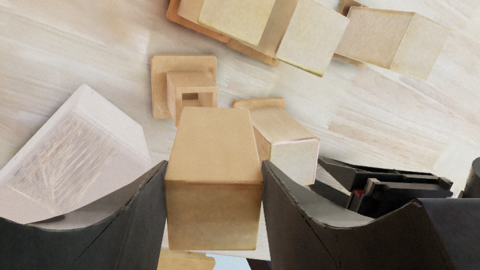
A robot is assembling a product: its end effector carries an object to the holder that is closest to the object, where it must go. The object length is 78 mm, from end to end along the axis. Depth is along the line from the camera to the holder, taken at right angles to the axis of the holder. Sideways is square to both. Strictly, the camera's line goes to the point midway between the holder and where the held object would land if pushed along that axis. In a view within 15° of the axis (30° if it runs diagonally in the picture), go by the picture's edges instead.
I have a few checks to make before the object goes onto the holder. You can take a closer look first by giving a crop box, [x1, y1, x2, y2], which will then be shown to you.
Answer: [90, 50, 290, 250]
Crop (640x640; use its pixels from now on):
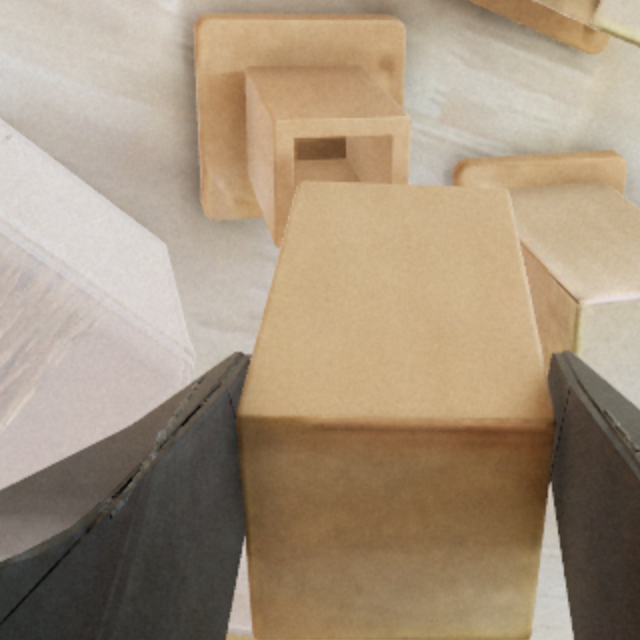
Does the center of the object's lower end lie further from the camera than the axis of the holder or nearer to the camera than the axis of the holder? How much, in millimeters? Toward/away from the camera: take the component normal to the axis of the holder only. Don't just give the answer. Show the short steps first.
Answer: Leading end at (402, 277), holder at (343, 183)
Gap along the axis ≈ 30.7 mm
Pushed straight on, it lands at (369, 224)
Its miss has a component of 48.1 px further from the camera
Scale that way ≈ 3.98 px/mm
Offset = 48.1 / 3.98 = 12.1 mm
Final answer: Further, 12.1 mm
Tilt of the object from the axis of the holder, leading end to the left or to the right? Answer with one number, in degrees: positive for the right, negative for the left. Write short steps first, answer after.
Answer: Leading end at (402, 277)
50 mm back along its center line: (399, 421)
If it were straight, that would be at (478, 399)
The difference has a component of 78.4 px to the left
At about 6.07 px/mm, that's 78.4 / 6.07 = 12.9 mm
Its tail end leans asin(12.9 / 50) = 15° that way, so its leading end points to the right
Final answer: 15
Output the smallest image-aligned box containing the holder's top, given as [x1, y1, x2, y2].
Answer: [272, 115, 413, 250]
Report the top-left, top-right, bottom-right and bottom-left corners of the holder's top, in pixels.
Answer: (272, 118), (413, 115), (408, 241), (274, 250)
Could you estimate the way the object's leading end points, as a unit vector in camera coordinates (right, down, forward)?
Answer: [-0.06, -0.47, 0.88]
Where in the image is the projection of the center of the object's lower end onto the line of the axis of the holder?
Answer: (374, 232)
